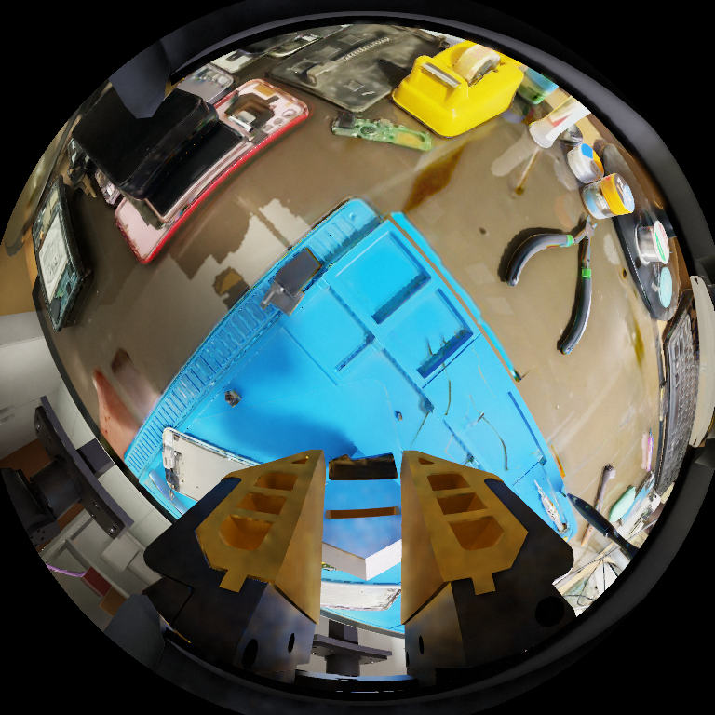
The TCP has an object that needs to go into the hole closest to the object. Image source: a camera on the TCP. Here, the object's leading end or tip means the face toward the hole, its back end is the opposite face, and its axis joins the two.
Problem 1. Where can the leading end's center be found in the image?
[363, 479]
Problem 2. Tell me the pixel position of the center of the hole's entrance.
[362, 513]
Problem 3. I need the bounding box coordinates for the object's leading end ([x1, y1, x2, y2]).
[329, 476, 397, 480]
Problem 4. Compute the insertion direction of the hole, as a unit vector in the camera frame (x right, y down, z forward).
[0.05, 0.98, 0.19]
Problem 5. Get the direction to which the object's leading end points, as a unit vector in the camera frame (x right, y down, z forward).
[0.03, 1.00, 0.05]
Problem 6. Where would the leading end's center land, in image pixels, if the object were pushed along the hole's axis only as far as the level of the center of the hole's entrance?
[365, 520]
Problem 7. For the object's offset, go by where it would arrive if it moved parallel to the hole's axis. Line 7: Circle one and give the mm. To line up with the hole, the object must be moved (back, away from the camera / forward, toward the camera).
Back, away from the camera, 5 mm
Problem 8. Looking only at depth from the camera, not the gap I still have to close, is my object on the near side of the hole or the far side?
It's on the near side.
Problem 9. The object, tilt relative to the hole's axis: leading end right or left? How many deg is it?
left, 1 degree
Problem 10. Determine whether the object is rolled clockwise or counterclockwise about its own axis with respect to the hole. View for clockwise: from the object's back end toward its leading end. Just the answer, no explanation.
clockwise
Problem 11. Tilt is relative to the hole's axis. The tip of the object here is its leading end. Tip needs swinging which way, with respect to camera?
Away from the camera.
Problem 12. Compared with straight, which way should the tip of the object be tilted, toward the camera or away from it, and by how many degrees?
Away from the camera, 8°
